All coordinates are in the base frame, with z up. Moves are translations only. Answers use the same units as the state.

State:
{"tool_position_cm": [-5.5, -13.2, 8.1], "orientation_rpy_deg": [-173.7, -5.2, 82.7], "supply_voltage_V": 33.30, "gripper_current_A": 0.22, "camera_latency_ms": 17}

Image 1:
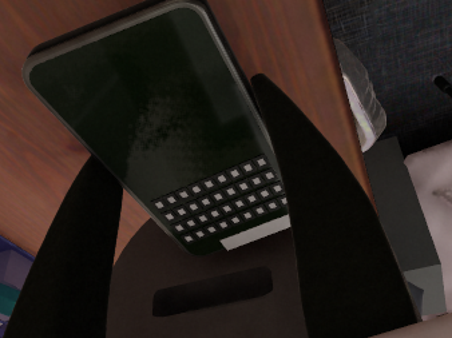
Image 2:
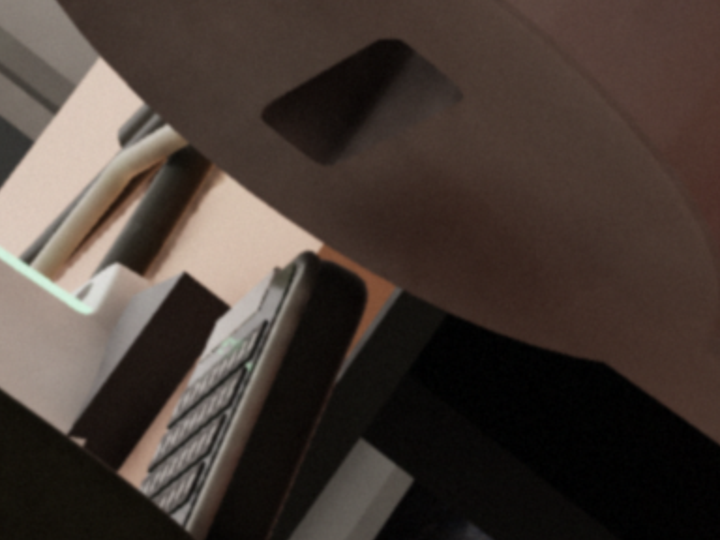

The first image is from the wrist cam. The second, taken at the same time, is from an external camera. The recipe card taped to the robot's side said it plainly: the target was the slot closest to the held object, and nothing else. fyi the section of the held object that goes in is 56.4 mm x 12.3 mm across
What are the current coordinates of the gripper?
[-5.5, -13.2, 8.1]
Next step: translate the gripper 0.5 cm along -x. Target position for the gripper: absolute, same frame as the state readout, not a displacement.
[-6.0, -13.2, 8.1]
